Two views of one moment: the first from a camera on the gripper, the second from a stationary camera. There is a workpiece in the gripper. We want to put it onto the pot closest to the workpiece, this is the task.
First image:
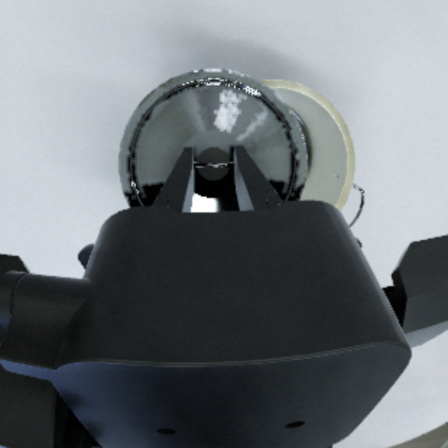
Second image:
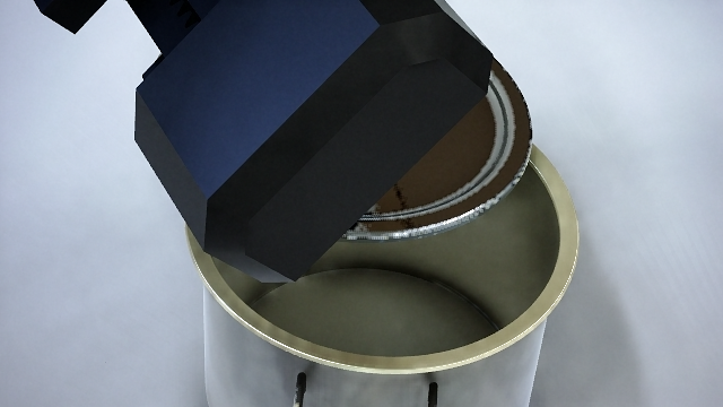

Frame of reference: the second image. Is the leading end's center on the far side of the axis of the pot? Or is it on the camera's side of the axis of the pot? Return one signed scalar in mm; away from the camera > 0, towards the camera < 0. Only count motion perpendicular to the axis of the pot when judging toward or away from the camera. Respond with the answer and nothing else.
31.5
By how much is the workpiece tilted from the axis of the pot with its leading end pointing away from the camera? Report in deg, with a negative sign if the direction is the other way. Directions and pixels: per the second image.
-4
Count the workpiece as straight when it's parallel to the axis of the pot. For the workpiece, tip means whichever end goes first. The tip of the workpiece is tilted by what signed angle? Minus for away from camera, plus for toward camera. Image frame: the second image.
+4°
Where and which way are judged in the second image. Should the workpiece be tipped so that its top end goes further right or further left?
left
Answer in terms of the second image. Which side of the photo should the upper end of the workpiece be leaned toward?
The left.
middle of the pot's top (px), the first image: [274, 169]
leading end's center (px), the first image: [213, 163]
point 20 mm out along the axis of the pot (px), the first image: [283, 175]
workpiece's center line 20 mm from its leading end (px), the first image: [214, 165]
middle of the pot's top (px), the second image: [382, 214]
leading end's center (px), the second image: [340, 111]
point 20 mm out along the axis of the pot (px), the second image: [388, 156]
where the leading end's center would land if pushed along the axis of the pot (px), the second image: [339, 124]
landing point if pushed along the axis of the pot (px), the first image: [212, 162]
